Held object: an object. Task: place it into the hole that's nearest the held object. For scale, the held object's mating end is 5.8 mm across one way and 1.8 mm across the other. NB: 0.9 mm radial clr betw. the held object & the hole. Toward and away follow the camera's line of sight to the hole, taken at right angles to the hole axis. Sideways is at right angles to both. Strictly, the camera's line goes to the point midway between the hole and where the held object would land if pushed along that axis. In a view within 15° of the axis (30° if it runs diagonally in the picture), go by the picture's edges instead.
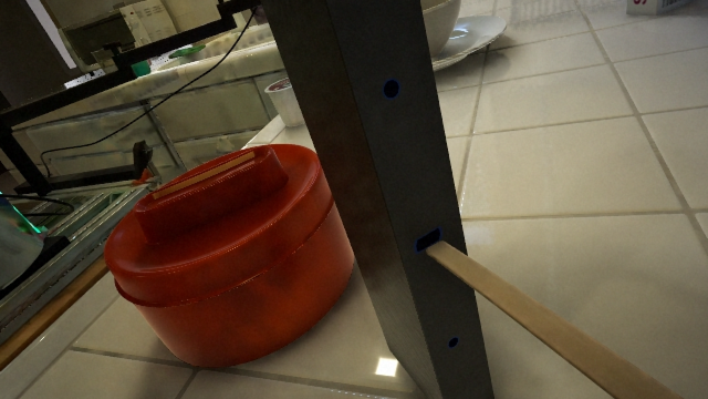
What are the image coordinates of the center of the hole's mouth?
(428, 240)

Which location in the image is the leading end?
(434, 246)

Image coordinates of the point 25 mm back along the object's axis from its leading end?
(493, 292)

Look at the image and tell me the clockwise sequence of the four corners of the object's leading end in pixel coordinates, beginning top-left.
(424, 249), (442, 239), (444, 243), (426, 253)

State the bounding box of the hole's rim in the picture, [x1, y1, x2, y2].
[416, 228, 440, 251]

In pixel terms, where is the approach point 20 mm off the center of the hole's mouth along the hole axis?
(482, 280)

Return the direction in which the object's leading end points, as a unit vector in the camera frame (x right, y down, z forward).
[-0.27, -0.25, 0.93]

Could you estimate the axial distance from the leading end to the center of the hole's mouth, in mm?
3

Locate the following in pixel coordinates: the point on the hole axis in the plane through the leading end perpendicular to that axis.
(435, 245)

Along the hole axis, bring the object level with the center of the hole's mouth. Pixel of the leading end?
(427, 241)

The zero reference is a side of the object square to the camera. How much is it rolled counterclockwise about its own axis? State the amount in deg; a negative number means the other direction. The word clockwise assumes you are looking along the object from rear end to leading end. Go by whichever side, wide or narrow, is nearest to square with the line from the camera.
-27

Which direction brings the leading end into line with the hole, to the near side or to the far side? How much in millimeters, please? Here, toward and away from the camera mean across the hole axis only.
0 mm

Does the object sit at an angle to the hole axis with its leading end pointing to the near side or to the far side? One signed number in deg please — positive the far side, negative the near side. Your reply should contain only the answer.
+13

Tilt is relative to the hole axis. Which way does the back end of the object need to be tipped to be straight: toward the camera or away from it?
The back end needs to be tipped away from the camera.

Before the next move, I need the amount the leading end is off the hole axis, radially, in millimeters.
0
